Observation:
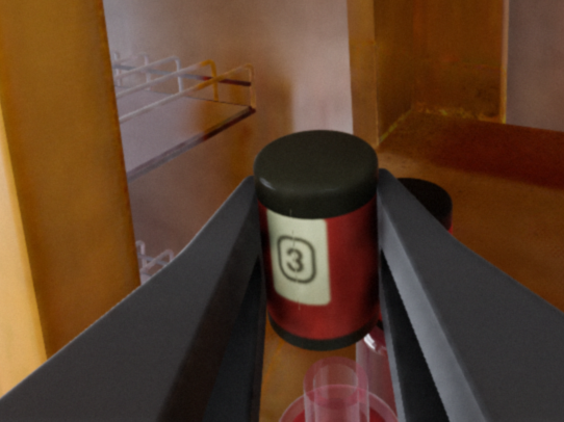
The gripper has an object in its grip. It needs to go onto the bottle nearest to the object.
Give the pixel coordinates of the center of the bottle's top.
(335, 381)

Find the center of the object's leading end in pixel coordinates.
(324, 305)

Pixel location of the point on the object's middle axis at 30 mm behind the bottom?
(315, 164)

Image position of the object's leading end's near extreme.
(325, 351)

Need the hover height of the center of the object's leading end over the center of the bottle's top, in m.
0.019 m

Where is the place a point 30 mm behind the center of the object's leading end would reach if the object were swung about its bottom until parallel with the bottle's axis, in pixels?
(316, 160)

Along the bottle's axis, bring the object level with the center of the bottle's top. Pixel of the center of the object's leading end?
(328, 388)

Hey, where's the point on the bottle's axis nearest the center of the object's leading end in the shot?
(331, 299)

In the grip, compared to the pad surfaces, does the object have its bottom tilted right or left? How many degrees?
0°

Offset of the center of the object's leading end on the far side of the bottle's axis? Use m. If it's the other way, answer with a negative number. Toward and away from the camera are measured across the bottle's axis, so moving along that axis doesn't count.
-0.002

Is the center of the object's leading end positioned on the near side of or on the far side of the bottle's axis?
Near side

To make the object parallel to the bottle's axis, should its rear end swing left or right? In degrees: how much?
0°

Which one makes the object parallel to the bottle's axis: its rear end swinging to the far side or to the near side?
Far side
